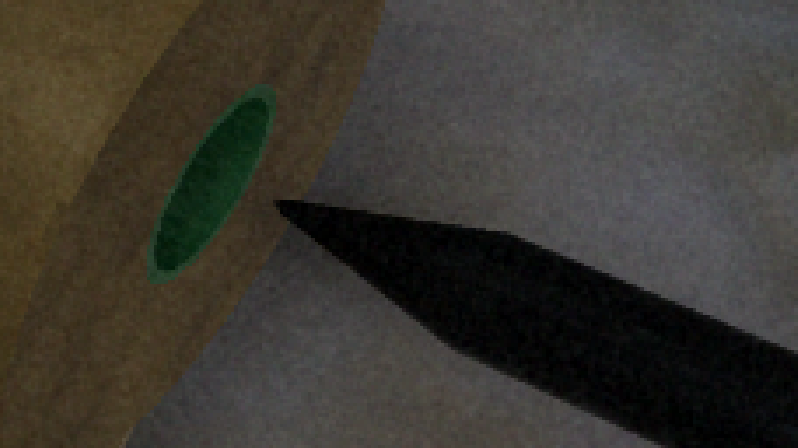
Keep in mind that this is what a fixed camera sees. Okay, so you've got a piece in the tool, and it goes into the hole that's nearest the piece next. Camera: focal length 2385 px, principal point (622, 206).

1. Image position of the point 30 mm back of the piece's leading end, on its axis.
(677, 378)

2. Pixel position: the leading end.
(274, 201)

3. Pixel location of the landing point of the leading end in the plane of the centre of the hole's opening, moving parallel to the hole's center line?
(216, 168)

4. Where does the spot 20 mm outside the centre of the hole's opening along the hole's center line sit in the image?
(469, 333)

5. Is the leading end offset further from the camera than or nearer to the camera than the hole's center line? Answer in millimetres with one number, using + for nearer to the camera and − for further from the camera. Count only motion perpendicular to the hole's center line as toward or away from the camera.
1.2

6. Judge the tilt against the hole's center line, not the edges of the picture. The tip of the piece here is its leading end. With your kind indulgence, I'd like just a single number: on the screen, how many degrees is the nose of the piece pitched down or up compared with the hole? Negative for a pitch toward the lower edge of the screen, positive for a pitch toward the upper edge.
-6°

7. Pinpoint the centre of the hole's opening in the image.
(212, 184)

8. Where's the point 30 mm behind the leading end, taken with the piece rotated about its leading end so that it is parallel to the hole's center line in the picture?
(668, 430)

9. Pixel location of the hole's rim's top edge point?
(263, 98)

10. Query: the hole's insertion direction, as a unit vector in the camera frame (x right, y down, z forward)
[-0.86, -0.49, 0.14]

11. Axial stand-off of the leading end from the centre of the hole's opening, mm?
4.6 mm

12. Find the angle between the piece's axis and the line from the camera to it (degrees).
64°

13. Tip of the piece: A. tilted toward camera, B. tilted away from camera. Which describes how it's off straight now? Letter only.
B

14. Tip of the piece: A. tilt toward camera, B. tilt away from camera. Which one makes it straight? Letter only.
A

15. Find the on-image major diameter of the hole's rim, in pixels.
200 px

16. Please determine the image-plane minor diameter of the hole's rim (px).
58 px

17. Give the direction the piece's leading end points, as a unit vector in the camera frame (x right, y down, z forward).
[-0.88, -0.36, 0.31]
